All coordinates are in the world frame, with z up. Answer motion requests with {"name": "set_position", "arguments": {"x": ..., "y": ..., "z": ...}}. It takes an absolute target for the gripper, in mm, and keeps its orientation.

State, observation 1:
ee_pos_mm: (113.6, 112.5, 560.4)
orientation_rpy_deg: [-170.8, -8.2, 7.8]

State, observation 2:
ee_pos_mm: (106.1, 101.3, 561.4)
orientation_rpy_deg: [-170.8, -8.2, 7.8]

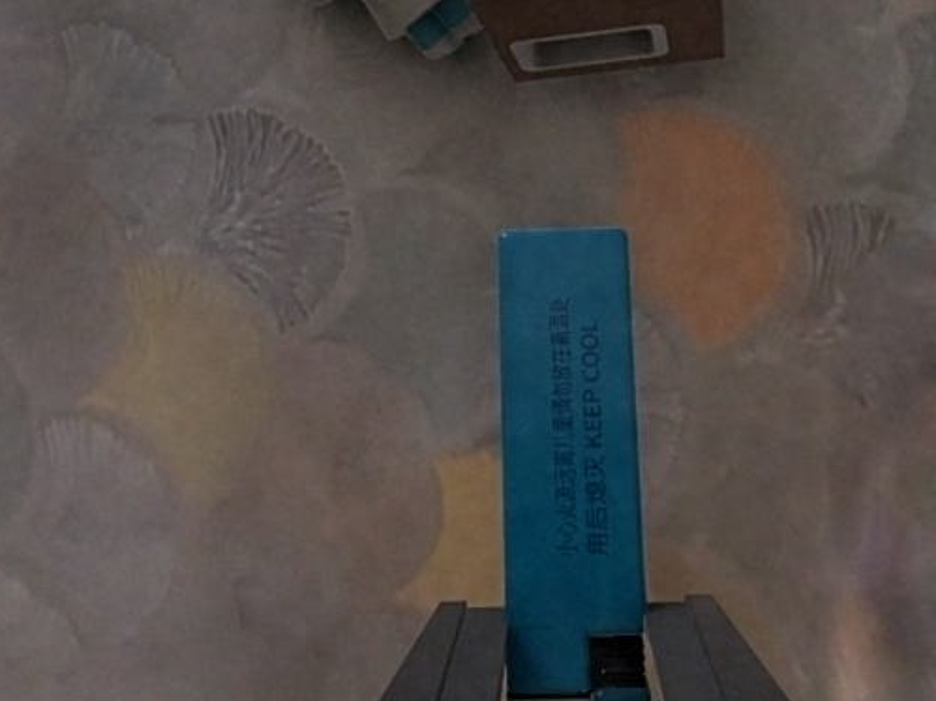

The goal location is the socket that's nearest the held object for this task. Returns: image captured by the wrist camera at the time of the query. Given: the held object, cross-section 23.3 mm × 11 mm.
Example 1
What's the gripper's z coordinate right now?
561.4
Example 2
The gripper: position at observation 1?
(113.6, 112.5, 560.4)
